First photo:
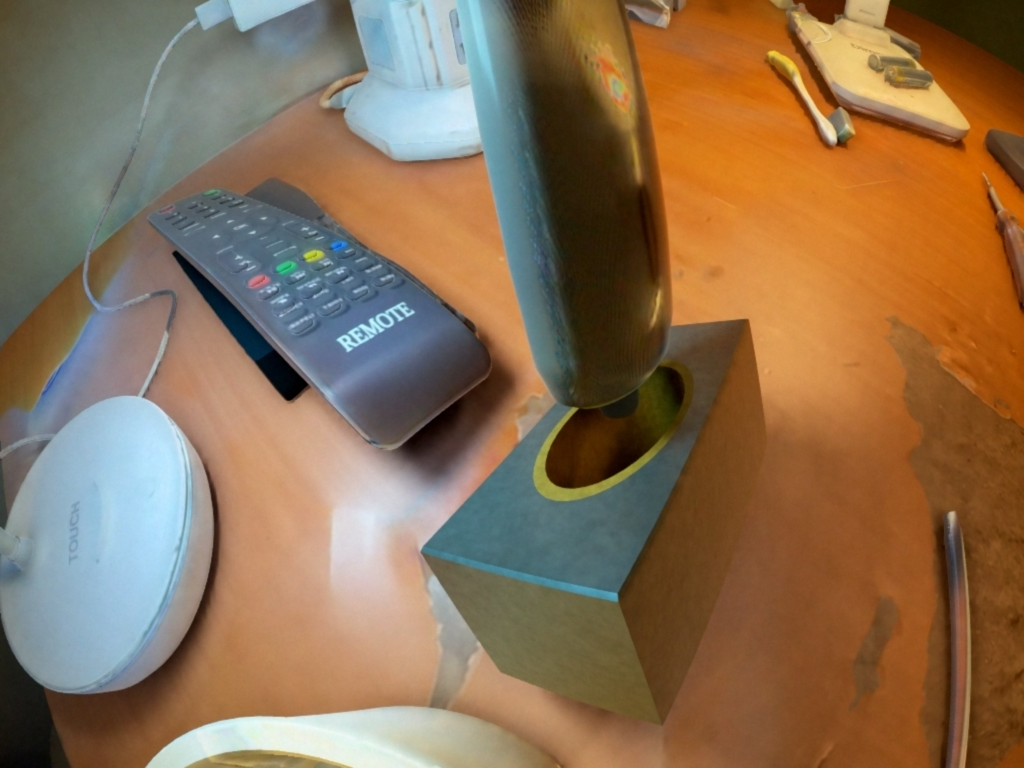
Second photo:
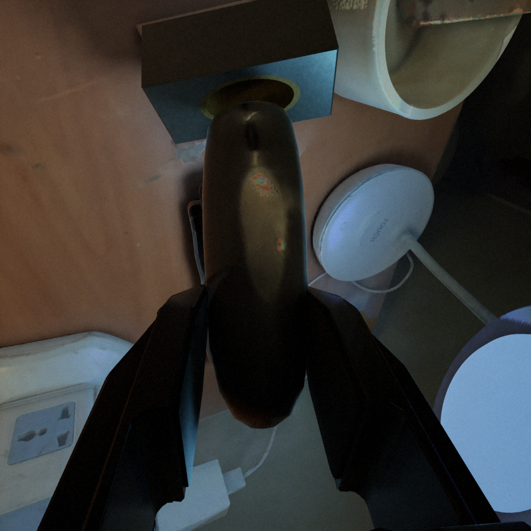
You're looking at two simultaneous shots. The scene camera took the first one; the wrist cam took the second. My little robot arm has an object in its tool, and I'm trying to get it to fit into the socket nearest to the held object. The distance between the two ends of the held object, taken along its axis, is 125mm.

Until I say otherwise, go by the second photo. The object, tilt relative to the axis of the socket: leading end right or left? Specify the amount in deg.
right, 3°
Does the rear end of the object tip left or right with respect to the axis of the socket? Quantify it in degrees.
left, 3°
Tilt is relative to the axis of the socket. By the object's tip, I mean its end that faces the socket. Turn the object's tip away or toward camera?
toward
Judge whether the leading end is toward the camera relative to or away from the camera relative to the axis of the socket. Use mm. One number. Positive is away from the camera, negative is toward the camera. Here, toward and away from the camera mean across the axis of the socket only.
-0.1
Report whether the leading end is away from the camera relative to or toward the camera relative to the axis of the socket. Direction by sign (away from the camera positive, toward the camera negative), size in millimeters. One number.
-0.1
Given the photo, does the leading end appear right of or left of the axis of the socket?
left
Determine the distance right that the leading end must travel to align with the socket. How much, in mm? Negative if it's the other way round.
+0.7
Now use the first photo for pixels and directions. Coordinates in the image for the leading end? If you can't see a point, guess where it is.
(619, 409)
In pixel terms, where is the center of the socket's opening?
(619, 418)
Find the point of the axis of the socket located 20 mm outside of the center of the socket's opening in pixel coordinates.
(586, 314)
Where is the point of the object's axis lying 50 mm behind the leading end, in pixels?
(572, 111)
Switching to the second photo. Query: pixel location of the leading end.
(248, 104)
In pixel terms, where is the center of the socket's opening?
(250, 101)
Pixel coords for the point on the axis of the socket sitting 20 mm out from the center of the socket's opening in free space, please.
(254, 139)
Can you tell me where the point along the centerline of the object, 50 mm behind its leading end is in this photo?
(252, 195)
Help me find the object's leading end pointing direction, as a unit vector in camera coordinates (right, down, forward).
[-0.05, -0.90, 0.44]
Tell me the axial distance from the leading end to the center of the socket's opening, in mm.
1.5 mm
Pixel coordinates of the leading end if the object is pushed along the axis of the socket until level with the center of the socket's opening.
(248, 101)
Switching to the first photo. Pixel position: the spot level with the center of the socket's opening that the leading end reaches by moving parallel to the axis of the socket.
(621, 416)
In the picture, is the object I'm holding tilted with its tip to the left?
Yes
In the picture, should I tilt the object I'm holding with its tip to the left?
No
